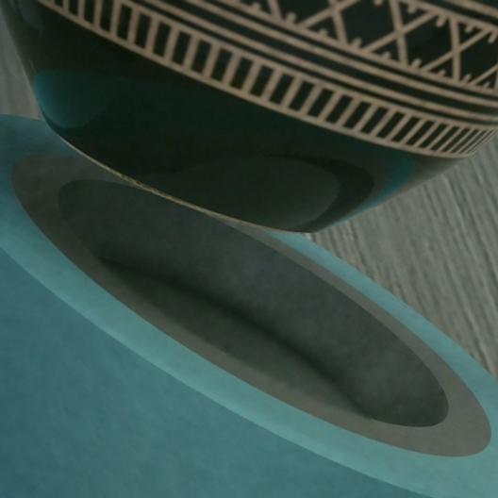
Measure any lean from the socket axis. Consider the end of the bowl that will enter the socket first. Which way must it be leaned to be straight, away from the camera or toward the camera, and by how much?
Away from the camera, 2°
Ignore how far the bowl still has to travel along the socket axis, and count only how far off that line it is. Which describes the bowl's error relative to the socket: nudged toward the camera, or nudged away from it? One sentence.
It's nudged toward the camera.
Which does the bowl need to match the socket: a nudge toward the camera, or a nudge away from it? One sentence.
It needs a nudge away from the camera.
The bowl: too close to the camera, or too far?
Too close
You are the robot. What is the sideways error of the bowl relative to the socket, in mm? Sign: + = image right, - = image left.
-22.9 mm
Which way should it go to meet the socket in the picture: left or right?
Right
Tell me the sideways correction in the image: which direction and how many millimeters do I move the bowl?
Right, 22.9 mm
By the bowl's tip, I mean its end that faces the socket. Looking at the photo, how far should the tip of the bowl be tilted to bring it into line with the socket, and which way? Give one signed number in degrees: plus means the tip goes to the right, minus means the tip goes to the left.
-8°
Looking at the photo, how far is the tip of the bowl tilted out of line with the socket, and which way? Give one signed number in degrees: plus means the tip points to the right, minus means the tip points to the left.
8°
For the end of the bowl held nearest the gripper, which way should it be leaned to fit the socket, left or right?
right
